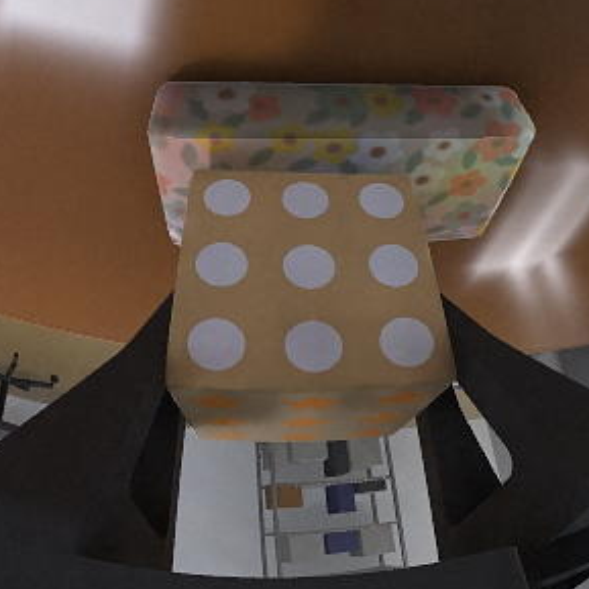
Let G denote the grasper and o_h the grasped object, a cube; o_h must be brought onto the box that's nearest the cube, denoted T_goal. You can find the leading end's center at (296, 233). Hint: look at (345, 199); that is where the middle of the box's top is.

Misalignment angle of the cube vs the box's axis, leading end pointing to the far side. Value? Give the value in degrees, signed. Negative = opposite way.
1

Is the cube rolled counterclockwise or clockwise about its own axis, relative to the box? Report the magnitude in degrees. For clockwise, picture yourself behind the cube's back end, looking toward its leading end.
0°

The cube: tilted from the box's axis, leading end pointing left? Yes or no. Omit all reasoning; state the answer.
no

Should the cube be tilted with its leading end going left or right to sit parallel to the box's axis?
left

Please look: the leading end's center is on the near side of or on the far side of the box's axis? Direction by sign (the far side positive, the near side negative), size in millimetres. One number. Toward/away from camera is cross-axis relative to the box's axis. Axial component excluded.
5.3

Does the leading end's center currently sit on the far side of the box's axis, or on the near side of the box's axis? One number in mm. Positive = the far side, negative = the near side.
5.3

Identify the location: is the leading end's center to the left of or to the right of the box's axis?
left

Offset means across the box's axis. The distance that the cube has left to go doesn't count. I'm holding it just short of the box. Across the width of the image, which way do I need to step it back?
To the right.

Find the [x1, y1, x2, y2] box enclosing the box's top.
[145, 129, 540, 248]

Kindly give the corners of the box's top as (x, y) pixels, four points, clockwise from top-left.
(145, 129), (540, 129), (481, 239), (172, 248)

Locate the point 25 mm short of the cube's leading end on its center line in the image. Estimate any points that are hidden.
(299, 312)

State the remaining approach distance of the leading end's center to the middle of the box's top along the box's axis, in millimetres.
6.2 mm

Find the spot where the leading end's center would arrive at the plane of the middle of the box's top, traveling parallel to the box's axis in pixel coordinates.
(294, 216)

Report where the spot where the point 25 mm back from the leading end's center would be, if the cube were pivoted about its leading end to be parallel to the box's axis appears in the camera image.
(302, 312)
